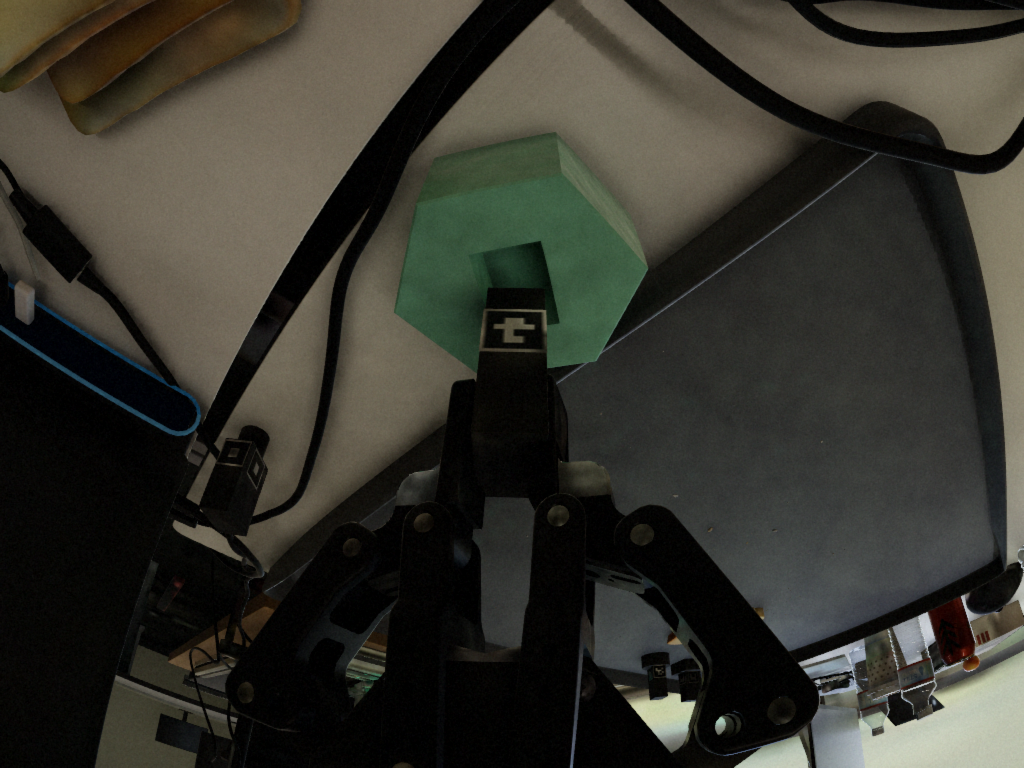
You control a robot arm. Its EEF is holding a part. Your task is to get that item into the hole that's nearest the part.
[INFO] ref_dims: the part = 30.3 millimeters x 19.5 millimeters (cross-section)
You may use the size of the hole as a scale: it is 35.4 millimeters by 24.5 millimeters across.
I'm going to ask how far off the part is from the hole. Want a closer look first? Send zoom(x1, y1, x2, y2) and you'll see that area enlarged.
zoom(320, 160, 680, 520)
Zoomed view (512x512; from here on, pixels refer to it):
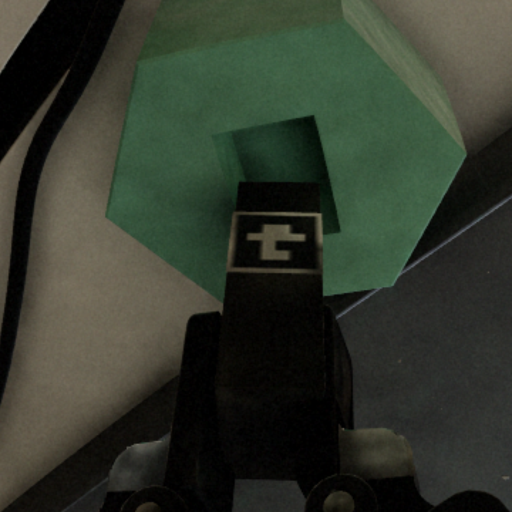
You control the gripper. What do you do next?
Twist the part 14° anticlockwise, as seen from its back end. Shift the part 8.3 mm nearer to the camera. Then guide it straight in.
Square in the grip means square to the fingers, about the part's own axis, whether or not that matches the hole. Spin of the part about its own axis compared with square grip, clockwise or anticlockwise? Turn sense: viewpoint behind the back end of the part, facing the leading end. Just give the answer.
clockwise
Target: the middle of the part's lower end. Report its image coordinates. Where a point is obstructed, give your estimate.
(278, 213)
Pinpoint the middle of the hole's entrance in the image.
(279, 185)
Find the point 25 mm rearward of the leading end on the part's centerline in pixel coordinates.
(275, 282)
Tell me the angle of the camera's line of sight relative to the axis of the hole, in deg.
36
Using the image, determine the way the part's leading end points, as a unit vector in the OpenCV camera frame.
[0.03, -0.72, 0.69]
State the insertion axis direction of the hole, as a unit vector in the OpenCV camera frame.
[0.02, -0.72, 0.69]
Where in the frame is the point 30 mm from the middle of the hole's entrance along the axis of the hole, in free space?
(276, 269)
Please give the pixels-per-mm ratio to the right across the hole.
4.1
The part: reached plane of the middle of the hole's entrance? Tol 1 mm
yes
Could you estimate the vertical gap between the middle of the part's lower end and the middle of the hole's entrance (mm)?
0.5
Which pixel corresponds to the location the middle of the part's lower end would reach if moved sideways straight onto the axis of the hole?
(279, 186)
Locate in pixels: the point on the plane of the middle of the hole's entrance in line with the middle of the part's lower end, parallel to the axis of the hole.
(278, 212)
